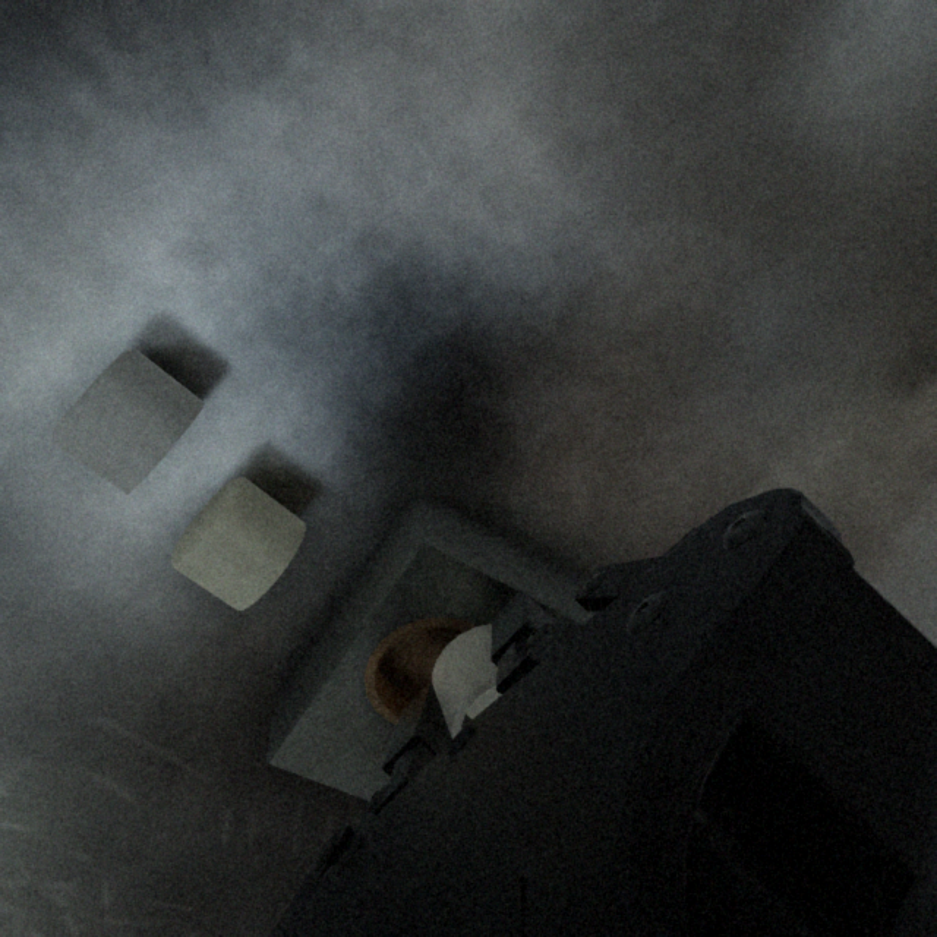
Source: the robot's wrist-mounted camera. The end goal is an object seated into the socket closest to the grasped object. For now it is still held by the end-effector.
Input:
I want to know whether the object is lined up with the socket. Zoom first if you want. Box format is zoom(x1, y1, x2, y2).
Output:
zoom(330, 500, 680, 850)
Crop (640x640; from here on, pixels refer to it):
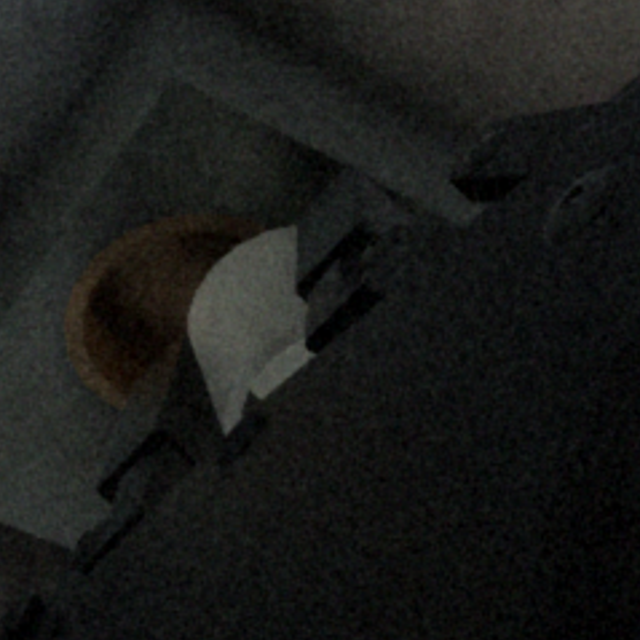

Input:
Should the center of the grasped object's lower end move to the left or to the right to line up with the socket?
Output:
Left

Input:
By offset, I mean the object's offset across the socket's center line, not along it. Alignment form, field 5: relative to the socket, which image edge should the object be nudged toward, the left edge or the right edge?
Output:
Left edge

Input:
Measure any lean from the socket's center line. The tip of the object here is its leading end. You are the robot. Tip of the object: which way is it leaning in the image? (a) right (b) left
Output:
b

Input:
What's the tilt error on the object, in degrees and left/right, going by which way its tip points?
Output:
8° left

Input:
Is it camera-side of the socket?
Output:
Yes.

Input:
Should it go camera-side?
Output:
No.
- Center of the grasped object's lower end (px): (281, 304)
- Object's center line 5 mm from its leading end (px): (297, 338)
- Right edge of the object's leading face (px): (374, 275)
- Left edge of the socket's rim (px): (83, 345)
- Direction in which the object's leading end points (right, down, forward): [-0.27, -0.36, 0.89]
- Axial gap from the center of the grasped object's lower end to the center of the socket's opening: 3.2 mm
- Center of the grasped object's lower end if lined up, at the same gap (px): (197, 343)
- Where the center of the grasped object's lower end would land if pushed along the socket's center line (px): (276, 283)
